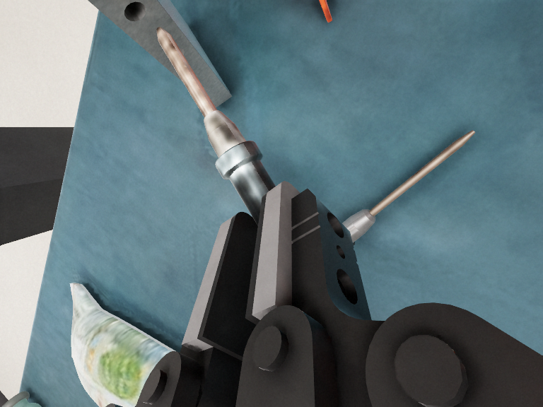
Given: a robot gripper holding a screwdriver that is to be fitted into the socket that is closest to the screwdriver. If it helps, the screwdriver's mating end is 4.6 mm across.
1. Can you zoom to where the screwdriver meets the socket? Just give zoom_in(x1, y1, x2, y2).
zoom_in(70, 0, 210, 140)
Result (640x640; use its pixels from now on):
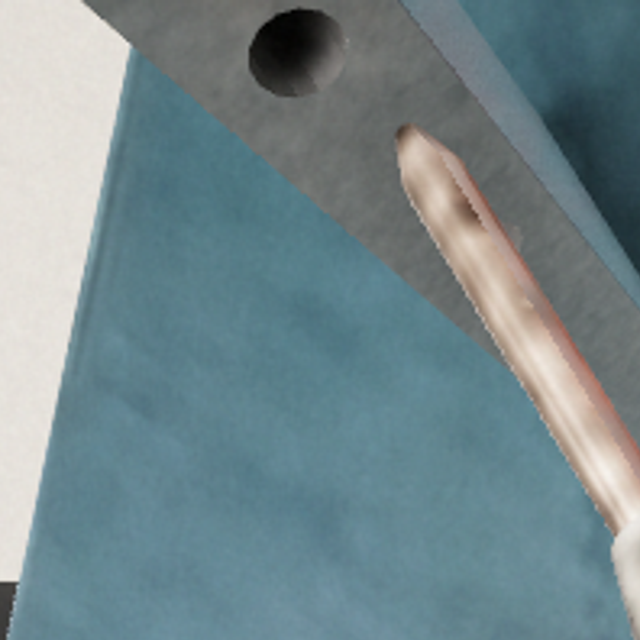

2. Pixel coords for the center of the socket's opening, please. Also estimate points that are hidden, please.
(299, 54)

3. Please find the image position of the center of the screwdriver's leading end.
(408, 136)

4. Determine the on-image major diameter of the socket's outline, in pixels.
101 px

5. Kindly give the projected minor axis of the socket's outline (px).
86 px

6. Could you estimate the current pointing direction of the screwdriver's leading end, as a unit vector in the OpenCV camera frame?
[-0.52, -0.85, 0.09]

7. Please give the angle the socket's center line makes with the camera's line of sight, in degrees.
49.4°

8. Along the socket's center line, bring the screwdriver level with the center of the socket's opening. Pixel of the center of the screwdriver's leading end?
(380, 91)

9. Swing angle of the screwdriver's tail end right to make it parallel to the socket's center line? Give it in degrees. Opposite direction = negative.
0.8

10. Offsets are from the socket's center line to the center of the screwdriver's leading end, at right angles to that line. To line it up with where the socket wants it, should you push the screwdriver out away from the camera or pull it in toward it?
Pull in

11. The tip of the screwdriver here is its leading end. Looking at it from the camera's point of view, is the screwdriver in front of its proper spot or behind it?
behind

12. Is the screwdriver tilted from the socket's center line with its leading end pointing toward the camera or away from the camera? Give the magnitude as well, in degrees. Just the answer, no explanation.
Away, 5.4°

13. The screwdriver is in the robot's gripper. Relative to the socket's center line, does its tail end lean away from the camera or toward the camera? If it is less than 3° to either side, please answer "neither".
Toward
